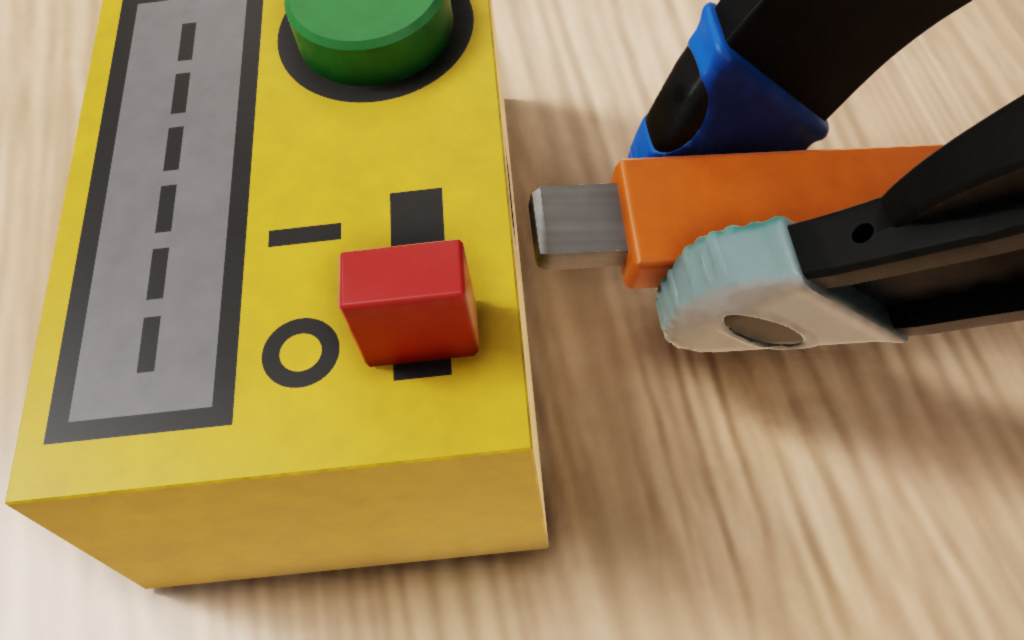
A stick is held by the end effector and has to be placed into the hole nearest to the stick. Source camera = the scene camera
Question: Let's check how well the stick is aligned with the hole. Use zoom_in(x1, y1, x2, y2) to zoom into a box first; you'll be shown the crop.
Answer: zoom_in(460, 70, 860, 470)
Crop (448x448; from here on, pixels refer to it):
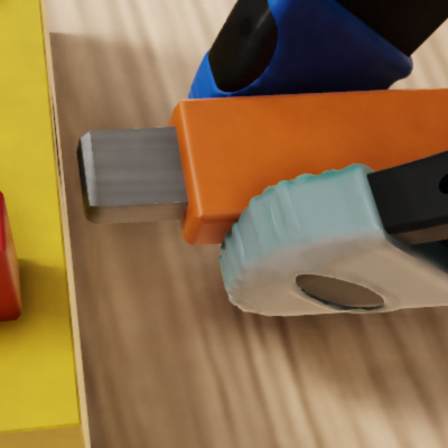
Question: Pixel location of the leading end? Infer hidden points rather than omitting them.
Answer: (81,178)
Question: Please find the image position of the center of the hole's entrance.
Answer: (56,139)
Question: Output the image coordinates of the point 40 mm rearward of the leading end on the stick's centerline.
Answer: (351,163)
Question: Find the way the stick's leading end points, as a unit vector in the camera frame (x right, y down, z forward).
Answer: [-0.99, 0.07, -0.12]
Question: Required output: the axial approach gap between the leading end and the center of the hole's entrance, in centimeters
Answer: 0.32 cm
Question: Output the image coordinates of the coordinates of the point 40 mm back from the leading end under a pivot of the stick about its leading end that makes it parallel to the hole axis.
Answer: (363,146)
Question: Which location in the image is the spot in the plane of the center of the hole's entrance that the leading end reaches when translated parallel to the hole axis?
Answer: (59,180)
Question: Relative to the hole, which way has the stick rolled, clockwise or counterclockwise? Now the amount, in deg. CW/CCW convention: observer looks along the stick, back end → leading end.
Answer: counterclockwise, 8 degrees
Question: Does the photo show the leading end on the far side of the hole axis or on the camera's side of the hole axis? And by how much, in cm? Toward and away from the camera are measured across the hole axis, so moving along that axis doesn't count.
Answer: Can't tell exactly from this view: somewhere between 2.60 cm to the camera's side and 0.20 cm to the far side. A closer look or another angle would help.
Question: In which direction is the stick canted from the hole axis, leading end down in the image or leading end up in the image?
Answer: up
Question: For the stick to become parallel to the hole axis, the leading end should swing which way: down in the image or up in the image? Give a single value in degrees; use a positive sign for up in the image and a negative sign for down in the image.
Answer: -3
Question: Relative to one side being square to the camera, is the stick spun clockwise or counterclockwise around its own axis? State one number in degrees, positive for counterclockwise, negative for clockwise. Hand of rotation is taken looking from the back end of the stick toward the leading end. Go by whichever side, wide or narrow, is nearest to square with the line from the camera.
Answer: -27
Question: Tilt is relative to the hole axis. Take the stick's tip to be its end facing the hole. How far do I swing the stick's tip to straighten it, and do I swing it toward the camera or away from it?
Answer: 8°, away from the camera
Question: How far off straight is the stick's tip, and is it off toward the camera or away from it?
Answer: 8°, toward the camera
